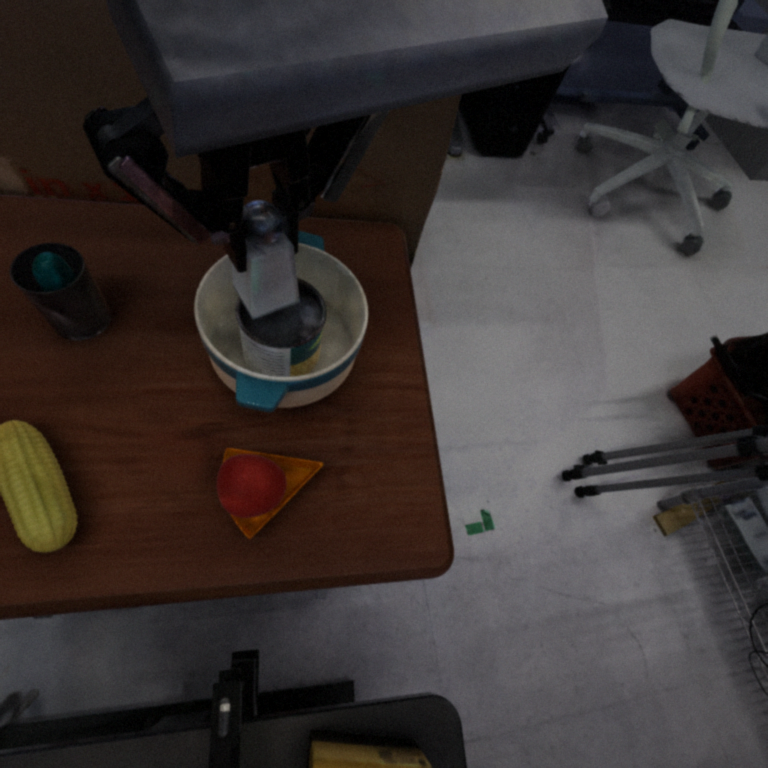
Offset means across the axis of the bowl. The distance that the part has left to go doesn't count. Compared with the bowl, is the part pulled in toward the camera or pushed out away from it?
Pushed out

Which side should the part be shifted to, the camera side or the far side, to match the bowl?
The camera side, 3.6 mm.

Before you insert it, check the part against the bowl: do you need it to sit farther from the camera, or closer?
Closer

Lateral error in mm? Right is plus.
-12.5 mm
